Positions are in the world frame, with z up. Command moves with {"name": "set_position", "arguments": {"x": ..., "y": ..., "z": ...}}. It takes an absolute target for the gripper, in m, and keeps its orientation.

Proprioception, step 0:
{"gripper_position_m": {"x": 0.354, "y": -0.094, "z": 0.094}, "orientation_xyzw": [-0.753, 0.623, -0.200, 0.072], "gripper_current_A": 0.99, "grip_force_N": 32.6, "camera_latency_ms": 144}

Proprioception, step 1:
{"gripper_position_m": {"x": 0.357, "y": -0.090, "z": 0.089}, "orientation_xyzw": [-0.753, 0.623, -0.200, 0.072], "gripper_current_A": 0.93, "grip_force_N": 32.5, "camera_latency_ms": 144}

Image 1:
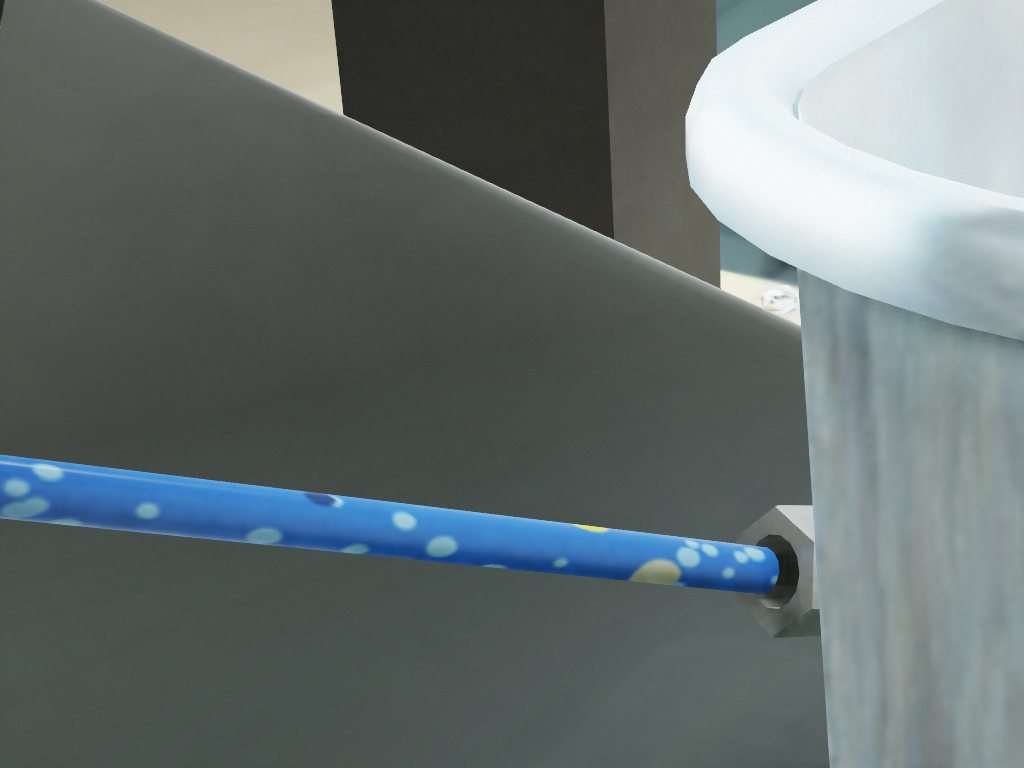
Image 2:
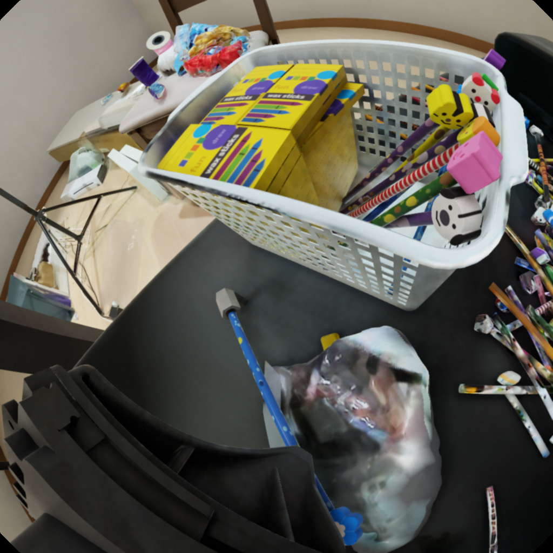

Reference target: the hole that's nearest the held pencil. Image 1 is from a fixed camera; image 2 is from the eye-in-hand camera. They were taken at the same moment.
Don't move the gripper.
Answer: {"name": "set_position", "arguments": {"x": 0.357, "y": -0.090, "z": 0.089}}

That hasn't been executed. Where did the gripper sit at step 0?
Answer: {"x": 0.354, "y": -0.094, "z": 0.094}
